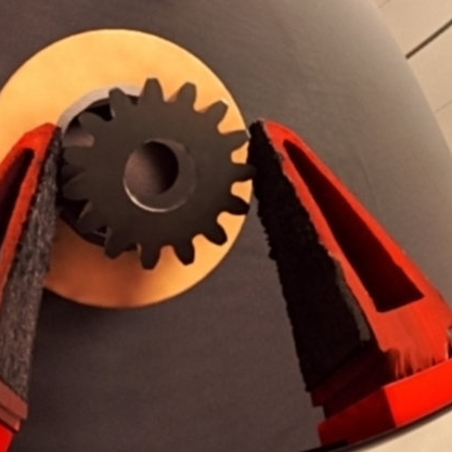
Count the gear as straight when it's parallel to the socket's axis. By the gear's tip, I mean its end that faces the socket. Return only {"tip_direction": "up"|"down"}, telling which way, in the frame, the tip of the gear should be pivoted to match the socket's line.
{"tip_direction": "down"}

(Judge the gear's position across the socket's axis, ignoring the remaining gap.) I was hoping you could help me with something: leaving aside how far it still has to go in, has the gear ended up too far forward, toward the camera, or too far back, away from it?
back

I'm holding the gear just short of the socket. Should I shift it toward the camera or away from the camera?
I should shift it toward the camera.

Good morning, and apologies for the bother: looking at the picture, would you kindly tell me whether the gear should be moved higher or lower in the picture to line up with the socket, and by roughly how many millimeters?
Higher, by 1.4 mm

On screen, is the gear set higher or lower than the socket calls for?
lower

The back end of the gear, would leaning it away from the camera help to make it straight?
Yes

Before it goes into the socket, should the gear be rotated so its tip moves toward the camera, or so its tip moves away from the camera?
It should be rotated so its tip moves toward the camera.

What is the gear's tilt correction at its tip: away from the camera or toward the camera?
The tip needs 17° toward the camera.
